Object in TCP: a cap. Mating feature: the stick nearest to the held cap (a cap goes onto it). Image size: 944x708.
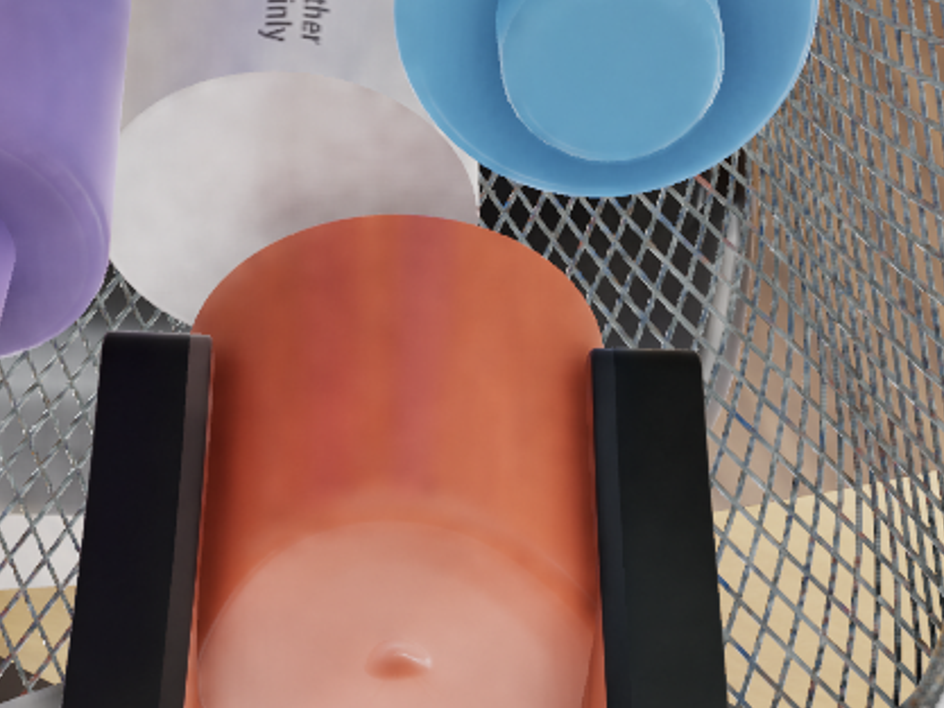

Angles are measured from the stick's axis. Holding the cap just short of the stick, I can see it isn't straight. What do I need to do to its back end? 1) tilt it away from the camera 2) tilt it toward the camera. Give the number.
1

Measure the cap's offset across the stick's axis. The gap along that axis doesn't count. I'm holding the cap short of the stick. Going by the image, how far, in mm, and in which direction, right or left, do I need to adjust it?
7.9 mm, left

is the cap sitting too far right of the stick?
yes

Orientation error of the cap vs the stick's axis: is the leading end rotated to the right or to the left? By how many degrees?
left, 1 degree

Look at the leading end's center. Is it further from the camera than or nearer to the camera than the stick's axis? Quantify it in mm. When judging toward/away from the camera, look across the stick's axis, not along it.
further, 4.7 mm

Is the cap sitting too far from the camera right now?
Yes

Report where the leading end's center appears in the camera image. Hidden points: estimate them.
[395, 366]

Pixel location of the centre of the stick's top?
[285, 218]

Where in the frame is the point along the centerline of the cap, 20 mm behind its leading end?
[397, 602]

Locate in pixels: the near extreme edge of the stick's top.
[289, 69]

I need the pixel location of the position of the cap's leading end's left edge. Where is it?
[186, 359]

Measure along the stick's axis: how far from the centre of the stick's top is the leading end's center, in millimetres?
8.9 mm

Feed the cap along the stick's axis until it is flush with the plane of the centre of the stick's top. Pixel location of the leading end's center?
[397, 272]

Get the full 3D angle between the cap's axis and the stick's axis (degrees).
3 degrees
